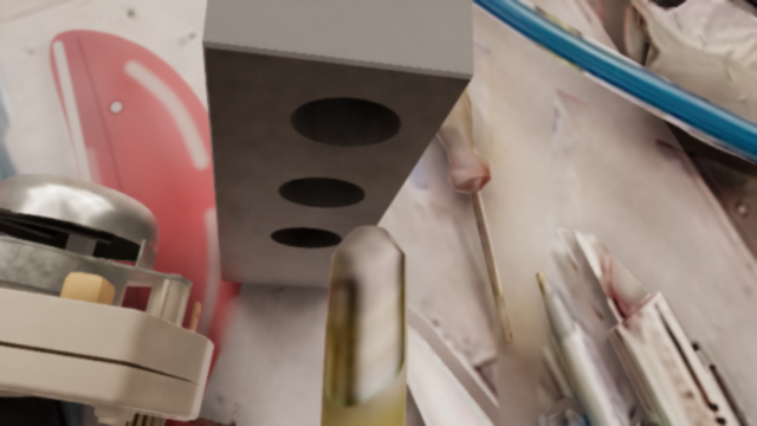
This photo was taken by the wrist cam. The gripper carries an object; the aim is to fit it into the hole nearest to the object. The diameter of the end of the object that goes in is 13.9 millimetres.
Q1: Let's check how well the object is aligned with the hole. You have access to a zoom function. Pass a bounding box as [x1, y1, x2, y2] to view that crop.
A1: [190, 80, 530, 420]
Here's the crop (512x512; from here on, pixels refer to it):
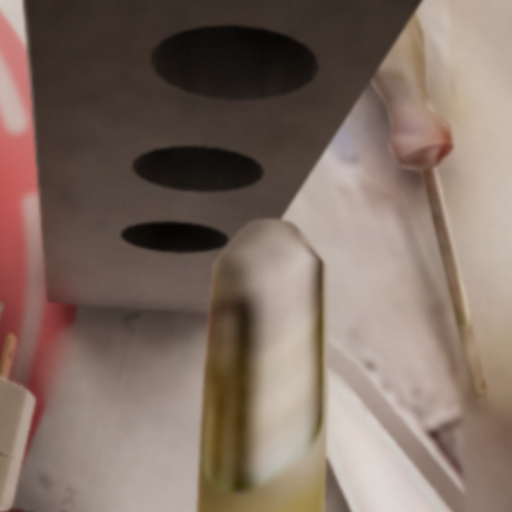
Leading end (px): [271, 225]
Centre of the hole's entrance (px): [198, 170]
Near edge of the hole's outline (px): [197, 146]
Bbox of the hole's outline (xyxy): [132, 146, 264, 191]
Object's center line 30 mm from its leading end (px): [262, 479]
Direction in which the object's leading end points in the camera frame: [0.03, -0.95, 0.30]
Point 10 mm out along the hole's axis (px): [194, 248]
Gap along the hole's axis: 6.7 mm
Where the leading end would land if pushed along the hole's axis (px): [273, 173]
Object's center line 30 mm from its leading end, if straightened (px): [264, 479]

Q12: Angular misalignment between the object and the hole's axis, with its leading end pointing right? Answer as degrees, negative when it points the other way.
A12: 1

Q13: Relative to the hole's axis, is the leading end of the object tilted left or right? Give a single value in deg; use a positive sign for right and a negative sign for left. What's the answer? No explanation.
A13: 1

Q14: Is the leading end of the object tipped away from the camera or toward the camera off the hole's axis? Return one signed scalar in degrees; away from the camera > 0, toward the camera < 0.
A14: -1
